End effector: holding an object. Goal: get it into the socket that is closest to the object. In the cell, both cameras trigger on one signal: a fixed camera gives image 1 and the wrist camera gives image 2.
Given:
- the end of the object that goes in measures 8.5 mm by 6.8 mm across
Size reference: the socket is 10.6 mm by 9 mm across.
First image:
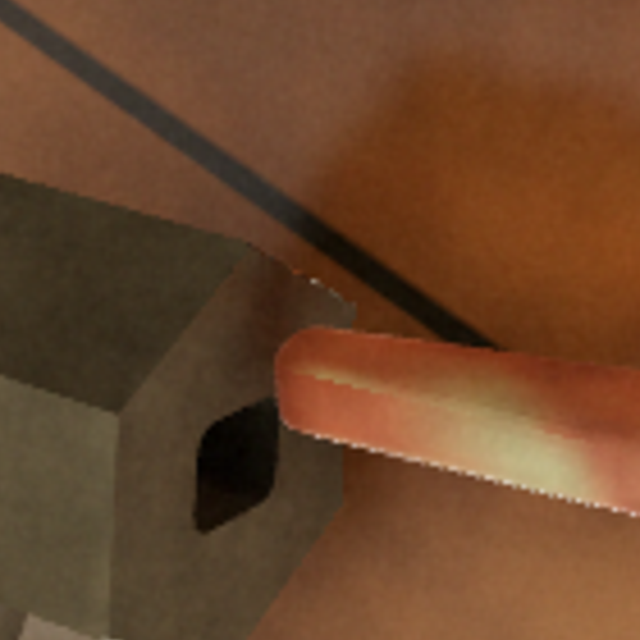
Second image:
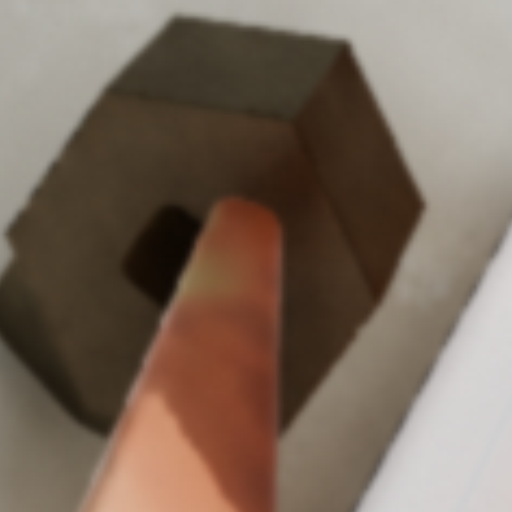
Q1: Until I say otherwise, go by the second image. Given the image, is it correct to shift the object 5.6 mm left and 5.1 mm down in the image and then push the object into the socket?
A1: Not yet. Swing the object's tail end 8.5° left and 2.8° up in the image, pivoting on its leading end. Twist it 15.0° clockwise, as seen from its tail end. Then make that move, and guide it straight in.
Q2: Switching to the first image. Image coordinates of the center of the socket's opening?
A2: (237, 464)
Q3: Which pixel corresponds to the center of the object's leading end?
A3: (283, 374)
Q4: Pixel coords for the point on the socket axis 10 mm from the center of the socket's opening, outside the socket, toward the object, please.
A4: (347, 500)
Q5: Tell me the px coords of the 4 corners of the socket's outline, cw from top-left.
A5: (198, 429), (281, 389), (274, 496), (192, 541)
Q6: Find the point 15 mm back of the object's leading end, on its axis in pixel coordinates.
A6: (467, 409)
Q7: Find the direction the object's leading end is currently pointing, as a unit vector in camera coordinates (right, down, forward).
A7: [-0.94, -0.15, 0.32]
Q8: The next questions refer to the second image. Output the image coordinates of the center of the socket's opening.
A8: (186, 269)
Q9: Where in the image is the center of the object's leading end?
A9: (241, 231)
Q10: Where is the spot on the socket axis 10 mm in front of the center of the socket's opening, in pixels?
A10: (156, 313)
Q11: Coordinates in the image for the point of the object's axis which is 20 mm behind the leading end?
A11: (218, 337)
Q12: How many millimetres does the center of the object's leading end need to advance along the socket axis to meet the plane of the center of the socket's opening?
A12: 2.3 mm
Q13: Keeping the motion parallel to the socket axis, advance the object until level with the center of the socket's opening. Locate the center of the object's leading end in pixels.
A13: (247, 221)
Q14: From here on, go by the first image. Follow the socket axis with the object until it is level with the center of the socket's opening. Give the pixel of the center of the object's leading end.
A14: (257, 366)
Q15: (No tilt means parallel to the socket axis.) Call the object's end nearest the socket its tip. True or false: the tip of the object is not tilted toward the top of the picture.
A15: True
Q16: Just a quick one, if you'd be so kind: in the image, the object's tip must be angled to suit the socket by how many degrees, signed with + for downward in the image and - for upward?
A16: -5.9°
